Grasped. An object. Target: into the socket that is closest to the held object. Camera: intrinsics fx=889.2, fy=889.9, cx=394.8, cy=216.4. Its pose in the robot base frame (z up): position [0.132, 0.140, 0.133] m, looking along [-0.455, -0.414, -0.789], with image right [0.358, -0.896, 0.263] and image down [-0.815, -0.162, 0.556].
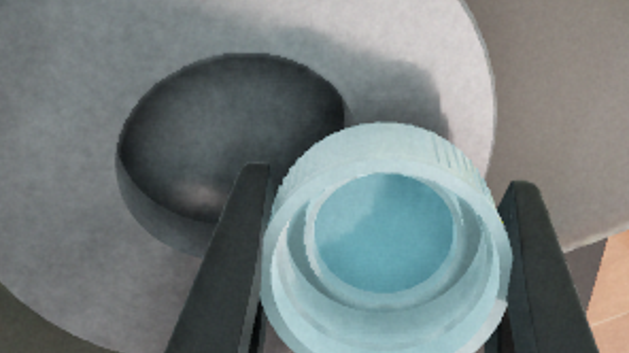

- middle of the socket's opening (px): [242, 164]
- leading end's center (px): [383, 222]
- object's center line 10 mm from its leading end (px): [384, 256]
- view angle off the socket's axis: 31.5°
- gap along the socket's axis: 6 mm
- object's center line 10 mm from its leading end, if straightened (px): [403, 266]
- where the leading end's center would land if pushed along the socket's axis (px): [373, 200]
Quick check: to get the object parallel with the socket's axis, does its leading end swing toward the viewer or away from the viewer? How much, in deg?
13.4° toward
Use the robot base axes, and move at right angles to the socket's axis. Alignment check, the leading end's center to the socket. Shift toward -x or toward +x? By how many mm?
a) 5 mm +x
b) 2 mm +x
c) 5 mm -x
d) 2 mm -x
b
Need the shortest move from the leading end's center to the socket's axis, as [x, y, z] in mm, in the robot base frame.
[1.7, 20.0, 0.0]
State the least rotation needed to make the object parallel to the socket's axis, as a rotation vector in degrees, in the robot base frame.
[16, -5, 0]
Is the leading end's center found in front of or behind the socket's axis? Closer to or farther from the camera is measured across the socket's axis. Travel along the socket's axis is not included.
behind
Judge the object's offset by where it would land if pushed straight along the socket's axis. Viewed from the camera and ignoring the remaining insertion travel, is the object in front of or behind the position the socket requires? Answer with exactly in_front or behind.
behind
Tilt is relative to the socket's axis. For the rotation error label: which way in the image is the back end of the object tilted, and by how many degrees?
Left, 10.6°
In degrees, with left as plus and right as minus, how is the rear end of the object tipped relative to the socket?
+10.6°
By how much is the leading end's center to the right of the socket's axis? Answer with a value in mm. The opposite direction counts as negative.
15
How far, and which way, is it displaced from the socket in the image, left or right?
15 mm right
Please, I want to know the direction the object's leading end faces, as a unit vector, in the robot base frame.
[-0.08, -0.28, -0.96]
